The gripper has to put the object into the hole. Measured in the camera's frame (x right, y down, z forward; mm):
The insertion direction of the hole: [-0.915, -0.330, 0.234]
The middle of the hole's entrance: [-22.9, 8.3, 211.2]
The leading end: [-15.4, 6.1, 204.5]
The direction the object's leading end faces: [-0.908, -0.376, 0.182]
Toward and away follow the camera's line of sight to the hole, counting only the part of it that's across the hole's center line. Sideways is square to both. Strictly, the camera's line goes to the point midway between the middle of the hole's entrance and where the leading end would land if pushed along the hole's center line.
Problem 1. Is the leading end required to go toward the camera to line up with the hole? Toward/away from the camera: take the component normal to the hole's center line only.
No
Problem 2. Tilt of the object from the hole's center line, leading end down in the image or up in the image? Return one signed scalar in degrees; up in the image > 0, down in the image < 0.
2
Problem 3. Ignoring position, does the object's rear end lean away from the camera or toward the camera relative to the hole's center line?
Away
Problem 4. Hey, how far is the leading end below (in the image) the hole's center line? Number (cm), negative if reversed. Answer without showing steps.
-0.43
